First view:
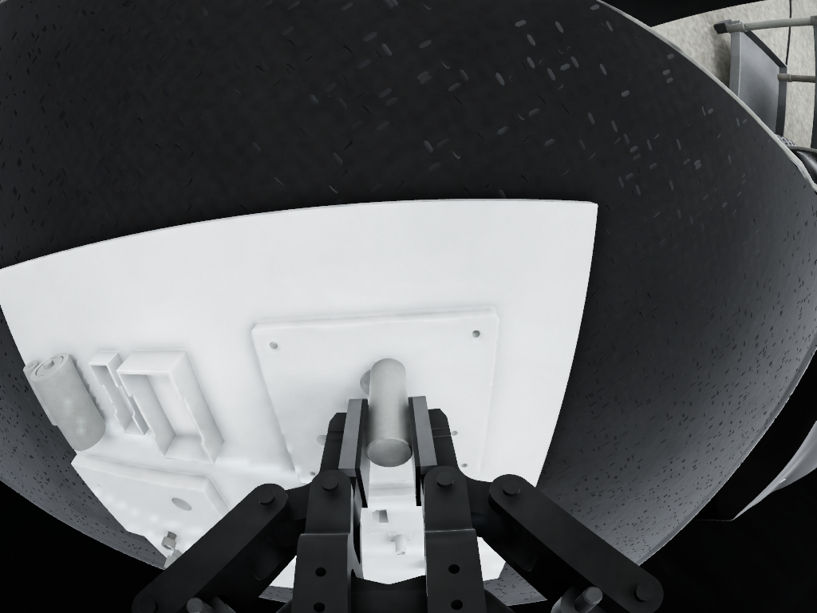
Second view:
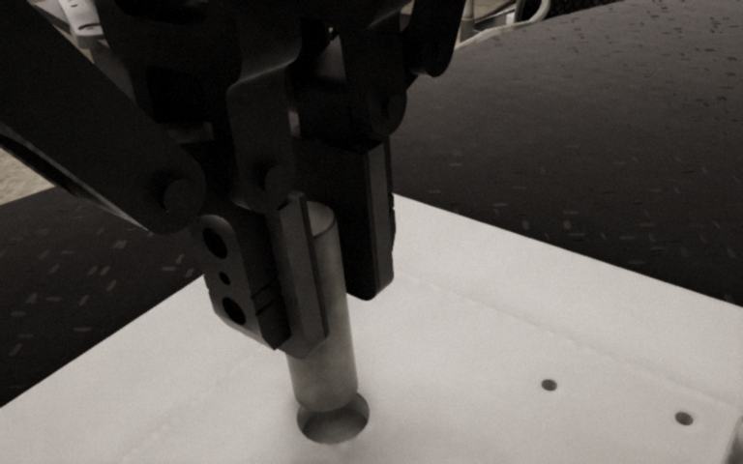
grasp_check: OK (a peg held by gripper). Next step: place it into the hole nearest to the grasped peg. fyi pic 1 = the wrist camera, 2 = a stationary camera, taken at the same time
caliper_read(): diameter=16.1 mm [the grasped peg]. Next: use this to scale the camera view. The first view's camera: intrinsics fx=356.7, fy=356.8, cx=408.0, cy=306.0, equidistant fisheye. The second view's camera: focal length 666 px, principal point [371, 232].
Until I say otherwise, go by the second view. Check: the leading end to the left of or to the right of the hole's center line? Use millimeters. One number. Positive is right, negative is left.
-0.8

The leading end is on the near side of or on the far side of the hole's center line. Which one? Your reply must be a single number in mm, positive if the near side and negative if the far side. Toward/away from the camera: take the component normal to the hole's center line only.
-8.2

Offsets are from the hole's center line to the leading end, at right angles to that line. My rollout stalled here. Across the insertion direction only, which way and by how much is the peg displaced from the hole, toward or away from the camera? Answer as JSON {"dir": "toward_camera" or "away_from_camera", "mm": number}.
{"dir": "away_from_camera", "mm": 8.2}

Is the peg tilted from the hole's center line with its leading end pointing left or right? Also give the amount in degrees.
right, 1 degree
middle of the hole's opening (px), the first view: [378, 383]
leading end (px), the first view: [388, 372]
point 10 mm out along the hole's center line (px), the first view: [378, 397]
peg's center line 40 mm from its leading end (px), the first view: [388, 434]
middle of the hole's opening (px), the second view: [333, 414]
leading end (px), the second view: [326, 388]
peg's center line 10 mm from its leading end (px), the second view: [321, 358]
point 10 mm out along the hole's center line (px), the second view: [329, 384]
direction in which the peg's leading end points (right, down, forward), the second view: [0.08, 0.83, 0.55]
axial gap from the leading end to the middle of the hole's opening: 0.6 mm
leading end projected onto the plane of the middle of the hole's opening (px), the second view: [326, 389]
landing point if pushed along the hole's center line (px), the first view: [388, 371]
